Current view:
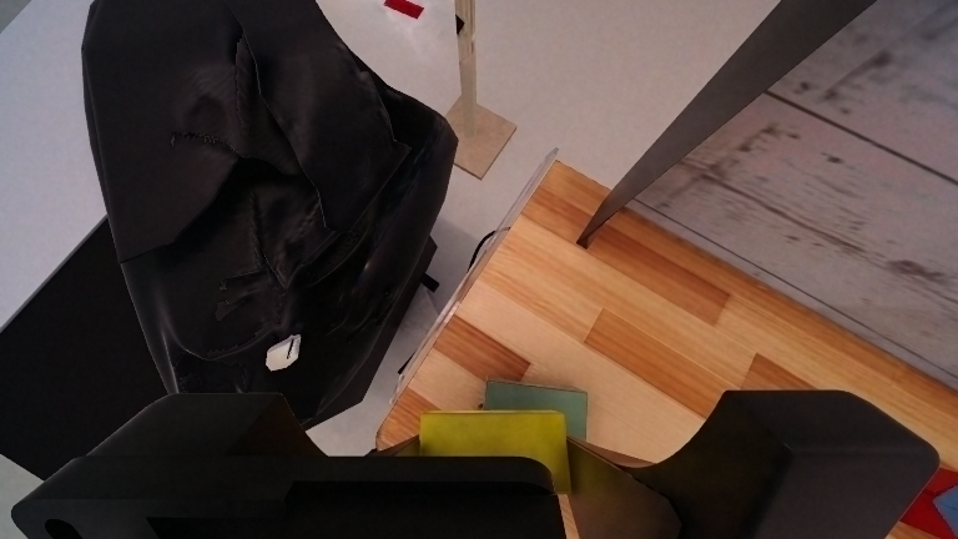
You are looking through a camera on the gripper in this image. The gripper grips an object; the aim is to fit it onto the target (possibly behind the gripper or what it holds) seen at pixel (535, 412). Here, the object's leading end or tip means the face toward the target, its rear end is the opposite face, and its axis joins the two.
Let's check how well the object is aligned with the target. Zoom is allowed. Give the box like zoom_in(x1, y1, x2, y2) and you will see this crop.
zoom_in(330, 149, 720, 539)
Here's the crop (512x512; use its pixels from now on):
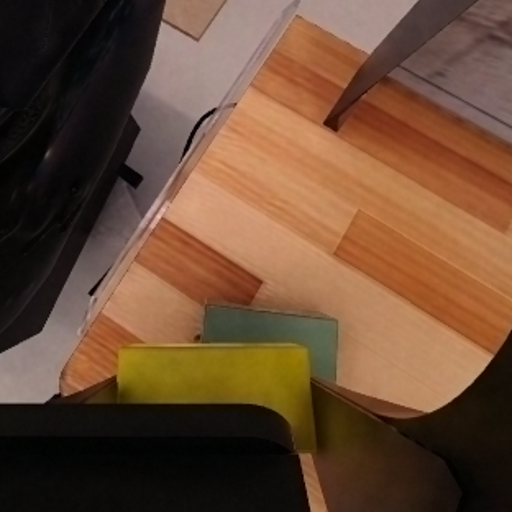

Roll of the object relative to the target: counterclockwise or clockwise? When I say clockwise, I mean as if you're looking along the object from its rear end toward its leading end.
Counterclockwise

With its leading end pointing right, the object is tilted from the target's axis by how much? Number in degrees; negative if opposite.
1

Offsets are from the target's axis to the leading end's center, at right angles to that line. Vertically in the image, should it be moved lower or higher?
Higher

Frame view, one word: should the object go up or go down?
up

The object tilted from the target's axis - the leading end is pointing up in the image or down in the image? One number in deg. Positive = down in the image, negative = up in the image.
9

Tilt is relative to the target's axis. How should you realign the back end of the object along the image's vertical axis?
Tilt it down

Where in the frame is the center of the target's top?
(269, 346)

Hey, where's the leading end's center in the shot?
(212, 386)

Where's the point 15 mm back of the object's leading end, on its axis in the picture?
(213, 392)

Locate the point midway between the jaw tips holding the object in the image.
(210, 383)

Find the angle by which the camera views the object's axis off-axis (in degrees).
7

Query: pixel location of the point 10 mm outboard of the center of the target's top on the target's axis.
(273, 351)

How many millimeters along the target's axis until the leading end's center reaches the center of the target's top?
Unclear when looking along the axis: probably 19 to 41 mm. A side view would help.

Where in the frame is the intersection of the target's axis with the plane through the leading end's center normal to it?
(284, 367)

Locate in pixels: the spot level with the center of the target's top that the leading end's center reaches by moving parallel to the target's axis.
(210, 362)

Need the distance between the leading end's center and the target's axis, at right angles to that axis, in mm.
27.3
